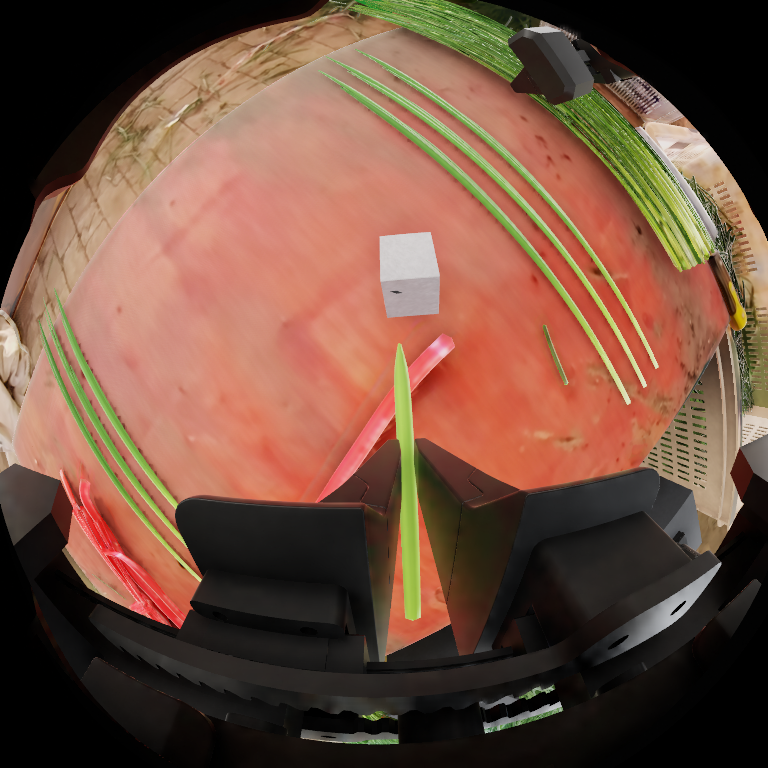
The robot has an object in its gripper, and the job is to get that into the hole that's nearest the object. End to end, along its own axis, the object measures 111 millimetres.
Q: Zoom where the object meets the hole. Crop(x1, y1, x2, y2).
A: crop(340, 260, 490, 410)
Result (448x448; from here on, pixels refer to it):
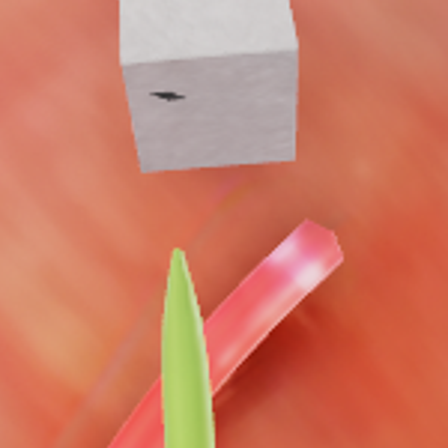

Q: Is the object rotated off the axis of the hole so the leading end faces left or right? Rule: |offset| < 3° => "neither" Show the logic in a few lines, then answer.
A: Leading end at [177, 248]
20 mm back along its center line: [185, 368]
If it were straight, that would be at [184, 369]
The difference has a component of 1.3 px right
At about 7.32 px/mm, that's 1.3 / 7.32 = 0.2 mm
Its back end leans asin(0.2 / 20) = 1° that way, so its leading end points left
Answer: neither

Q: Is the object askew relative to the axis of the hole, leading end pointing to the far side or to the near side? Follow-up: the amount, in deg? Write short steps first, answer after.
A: Leading end at [177, 248]
20 mm back along its center line: [185, 368]
If it were straight, that would be at [184, 369]
The difference has a component of 0.5 px to the near side
At about 3.32 px/mm, that's 0.5 / 3.32 = 0.2 mm
Its back end leans asin(0.2 / 20) = 1° that way, so its leading end points to the far side
Answer: far side, 1°

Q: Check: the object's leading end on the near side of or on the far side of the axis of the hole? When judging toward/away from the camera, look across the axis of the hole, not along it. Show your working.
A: Leading end at [177, 248], hole at [169, 96]
Gap along the axis ≈ 33.3 mm
Pushed straight in, it lands at [168, 87]
Its miss has a component of 8.6 px to the near side
Scale that way ≈ 4.06 px/mm
Offset = 8.6 / 4.06 = 2.1 mm
Answer: near side

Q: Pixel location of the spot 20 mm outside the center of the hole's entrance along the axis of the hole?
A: [175, 187]

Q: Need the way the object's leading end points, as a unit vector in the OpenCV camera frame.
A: [-0.03, -0.89, 0.46]

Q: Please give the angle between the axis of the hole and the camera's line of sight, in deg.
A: 46°

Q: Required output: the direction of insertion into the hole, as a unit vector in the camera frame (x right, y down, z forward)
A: [-0.02, -0.89, 0.45]
